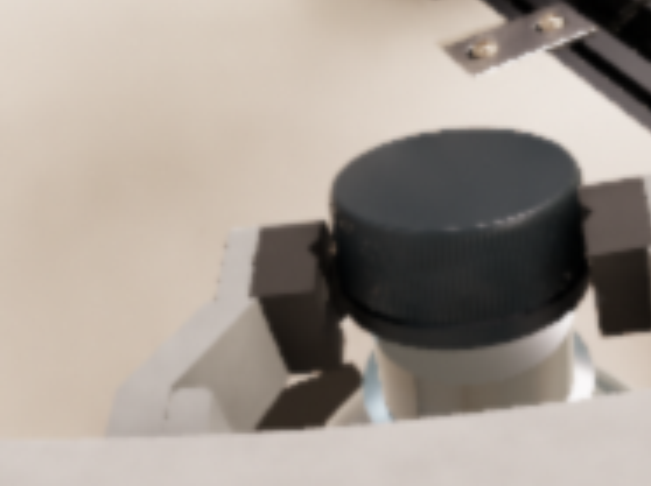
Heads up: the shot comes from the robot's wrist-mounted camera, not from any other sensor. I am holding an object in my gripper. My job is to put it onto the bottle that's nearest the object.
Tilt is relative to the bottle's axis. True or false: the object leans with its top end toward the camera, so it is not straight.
False
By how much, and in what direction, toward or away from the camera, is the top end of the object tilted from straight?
14° away from the camera
